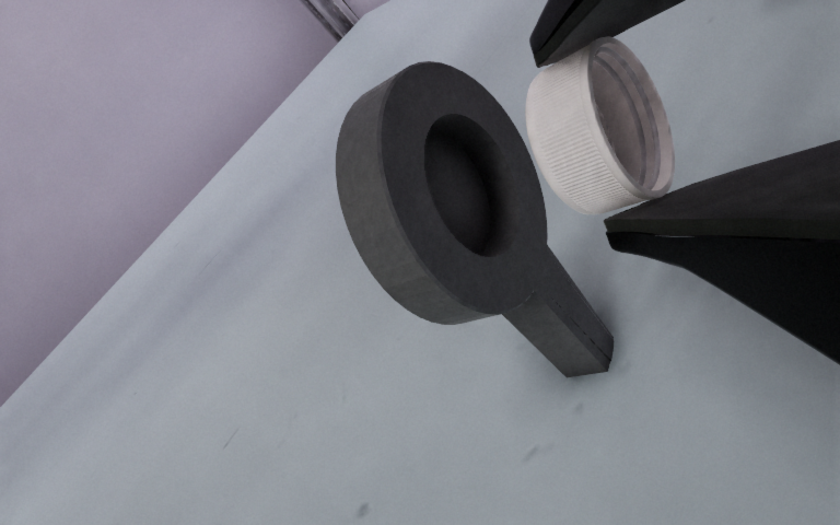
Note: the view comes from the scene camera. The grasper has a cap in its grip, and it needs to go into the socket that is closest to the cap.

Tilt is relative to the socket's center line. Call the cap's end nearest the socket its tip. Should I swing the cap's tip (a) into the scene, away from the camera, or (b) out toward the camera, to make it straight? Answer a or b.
b
